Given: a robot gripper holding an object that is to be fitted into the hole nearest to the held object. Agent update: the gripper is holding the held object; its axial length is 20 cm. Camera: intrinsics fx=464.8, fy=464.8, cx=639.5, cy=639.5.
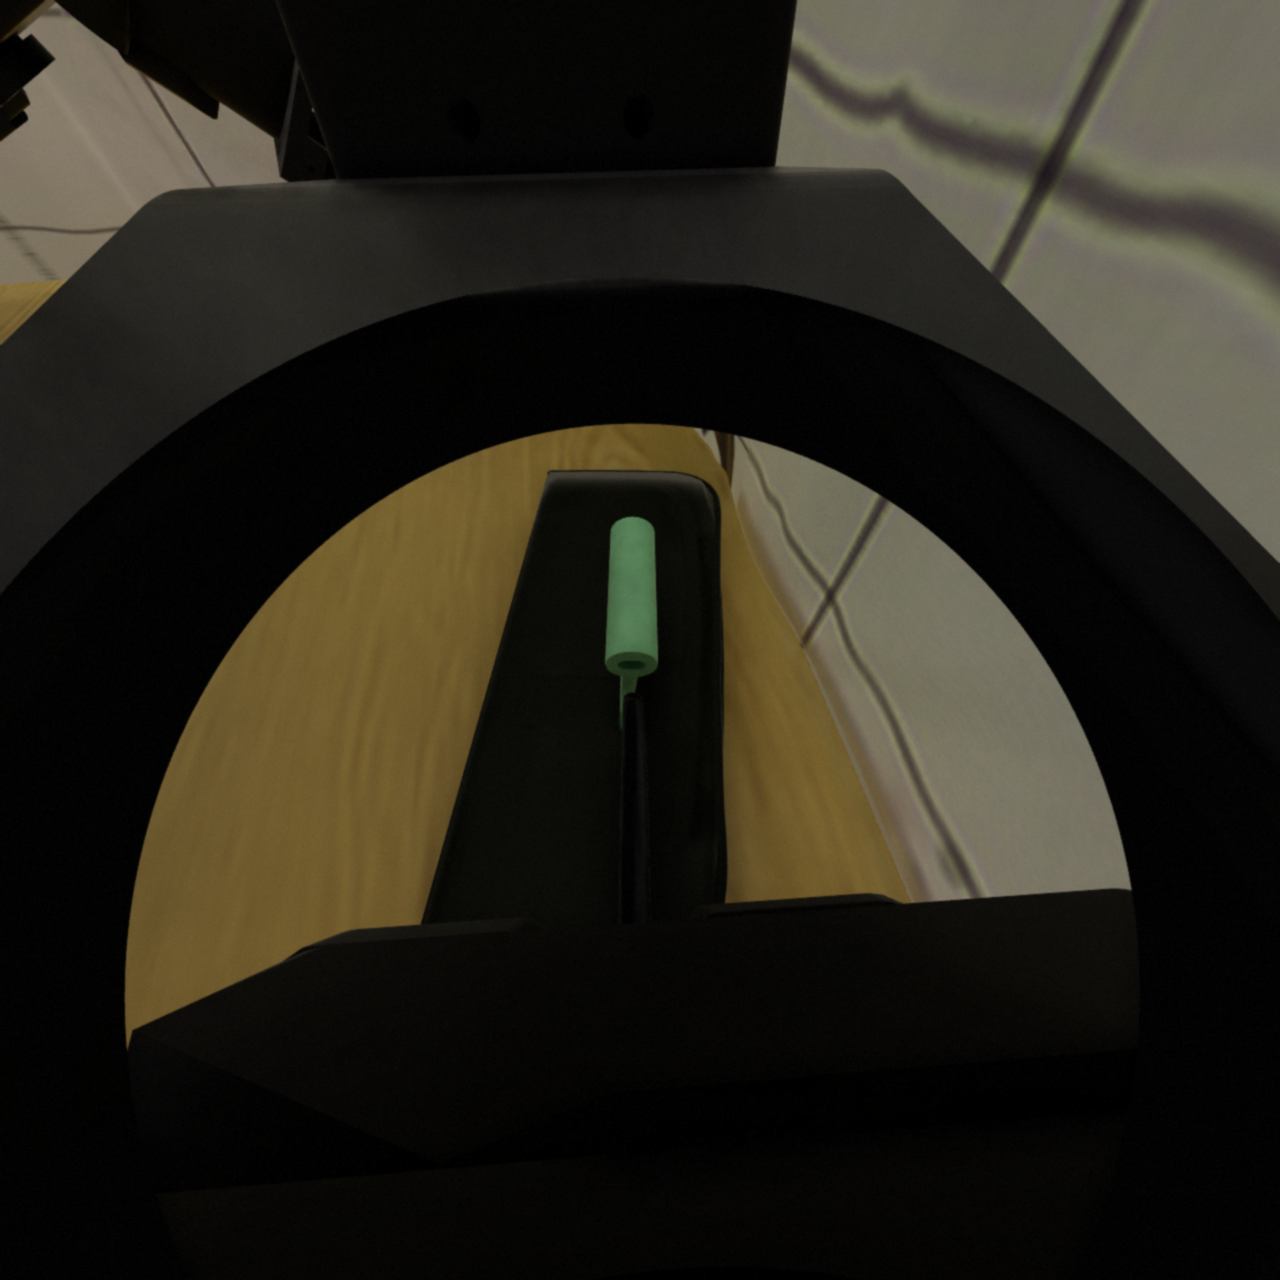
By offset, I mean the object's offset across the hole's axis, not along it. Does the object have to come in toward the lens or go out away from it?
out
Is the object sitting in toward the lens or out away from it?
in
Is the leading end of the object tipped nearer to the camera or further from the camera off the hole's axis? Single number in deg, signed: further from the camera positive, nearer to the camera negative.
-15
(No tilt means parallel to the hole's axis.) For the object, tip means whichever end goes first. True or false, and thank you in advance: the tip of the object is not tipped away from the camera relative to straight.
True
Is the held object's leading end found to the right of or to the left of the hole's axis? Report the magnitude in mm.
0.3 mm right
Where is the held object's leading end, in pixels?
(632, 692)
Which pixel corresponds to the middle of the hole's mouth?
(631, 665)
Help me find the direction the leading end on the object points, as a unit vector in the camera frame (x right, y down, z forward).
[-0.01, -0.95, 0.30]
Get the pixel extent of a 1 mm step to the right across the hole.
3.9
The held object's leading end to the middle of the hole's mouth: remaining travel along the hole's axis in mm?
8.5 mm
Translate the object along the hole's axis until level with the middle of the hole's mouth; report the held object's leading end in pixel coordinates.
(632, 662)
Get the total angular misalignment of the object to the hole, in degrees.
15
